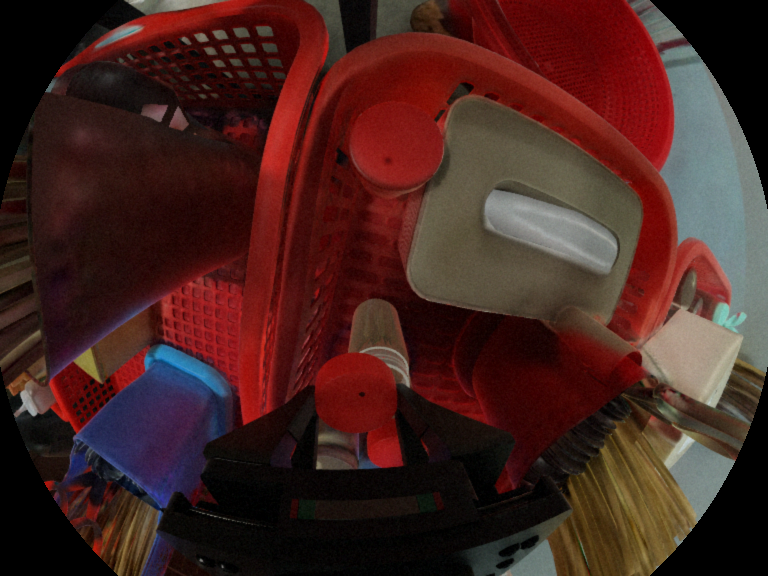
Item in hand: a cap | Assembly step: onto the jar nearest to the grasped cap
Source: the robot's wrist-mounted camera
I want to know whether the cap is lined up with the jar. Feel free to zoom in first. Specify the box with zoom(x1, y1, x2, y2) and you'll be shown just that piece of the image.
zoom(270, 280, 460, 470)
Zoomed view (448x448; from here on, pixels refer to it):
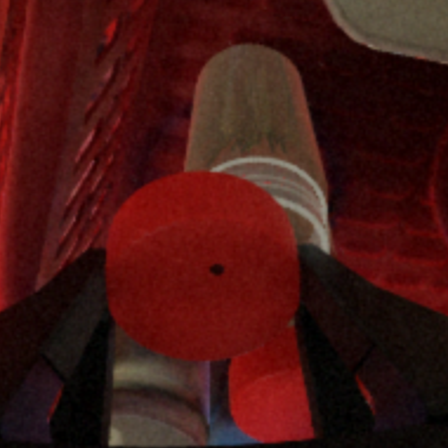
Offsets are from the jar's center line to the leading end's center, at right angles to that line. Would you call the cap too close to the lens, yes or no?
Yes
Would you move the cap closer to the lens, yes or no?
No
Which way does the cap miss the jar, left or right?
left
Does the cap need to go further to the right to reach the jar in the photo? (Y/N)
Y
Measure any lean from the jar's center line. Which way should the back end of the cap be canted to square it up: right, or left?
It should be canted left.
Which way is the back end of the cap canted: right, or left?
It's canted right.
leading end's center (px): (201, 249)
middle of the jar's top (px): (257, 256)
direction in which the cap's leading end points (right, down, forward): [-0.12, -0.29, 0.95]
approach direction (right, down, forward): [-0.05, -0.30, 0.95]
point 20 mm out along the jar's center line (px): (260, 314)
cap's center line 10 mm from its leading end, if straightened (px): (199, 278)
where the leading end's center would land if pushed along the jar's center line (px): (202, 239)
